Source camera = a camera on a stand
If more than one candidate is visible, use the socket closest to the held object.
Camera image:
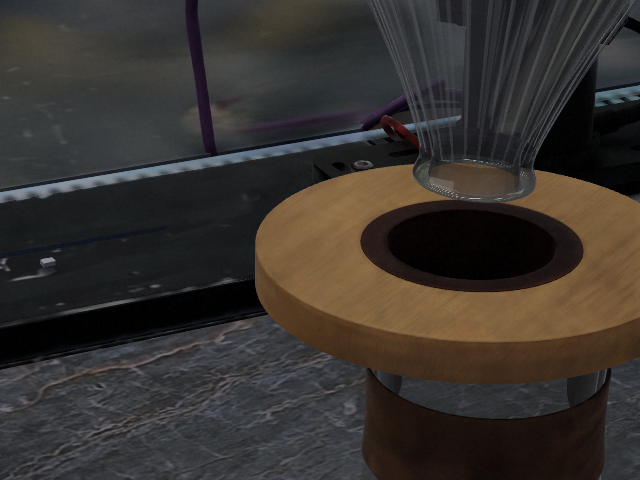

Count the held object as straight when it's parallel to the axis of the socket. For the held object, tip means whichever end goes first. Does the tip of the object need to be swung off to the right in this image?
Yes.
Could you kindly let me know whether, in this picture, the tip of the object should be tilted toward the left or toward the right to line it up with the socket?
The tip should be tilted toward the right.
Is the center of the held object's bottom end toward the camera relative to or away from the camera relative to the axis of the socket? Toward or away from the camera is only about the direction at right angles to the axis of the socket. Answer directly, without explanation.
Toward
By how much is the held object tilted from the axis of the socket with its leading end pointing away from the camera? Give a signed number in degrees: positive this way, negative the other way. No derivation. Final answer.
-2
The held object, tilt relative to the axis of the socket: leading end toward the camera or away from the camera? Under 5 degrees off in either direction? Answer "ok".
ok
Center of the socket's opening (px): [471, 243]
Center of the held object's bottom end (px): [473, 181]
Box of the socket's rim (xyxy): [387, 209, 555, 279]
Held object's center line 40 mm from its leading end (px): [489, 39]
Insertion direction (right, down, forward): [-0.02, 0.91, 0.41]
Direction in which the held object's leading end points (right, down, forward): [-0.08, 0.92, 0.38]
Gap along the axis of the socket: 21 mm
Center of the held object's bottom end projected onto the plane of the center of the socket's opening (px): [470, 250]
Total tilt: 4 degrees
